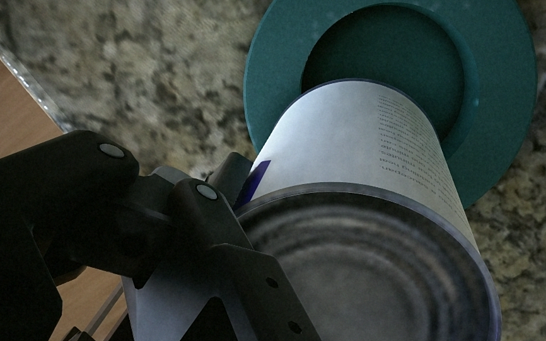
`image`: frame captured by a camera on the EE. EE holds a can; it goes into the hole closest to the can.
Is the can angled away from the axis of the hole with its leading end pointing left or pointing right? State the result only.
right

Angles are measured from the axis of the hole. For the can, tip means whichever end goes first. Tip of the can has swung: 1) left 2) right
2

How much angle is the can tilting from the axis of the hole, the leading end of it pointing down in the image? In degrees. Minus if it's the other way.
-6

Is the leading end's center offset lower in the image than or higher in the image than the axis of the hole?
lower

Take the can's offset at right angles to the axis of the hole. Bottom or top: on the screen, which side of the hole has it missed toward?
bottom
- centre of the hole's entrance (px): [388, 98]
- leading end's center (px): [352, 165]
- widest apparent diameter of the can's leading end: 175 px
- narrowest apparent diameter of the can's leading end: 163 px
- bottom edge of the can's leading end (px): [350, 241]
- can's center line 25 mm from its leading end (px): [350, 188]
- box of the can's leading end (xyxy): [267, 78, 441, 241]
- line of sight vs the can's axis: 21 deg

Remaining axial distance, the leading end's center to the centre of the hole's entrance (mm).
Unclear when looking along the axis: about 0 to 17 mm. A look from the side would help.
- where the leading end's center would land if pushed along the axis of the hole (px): [351, 160]
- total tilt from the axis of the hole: 8 deg
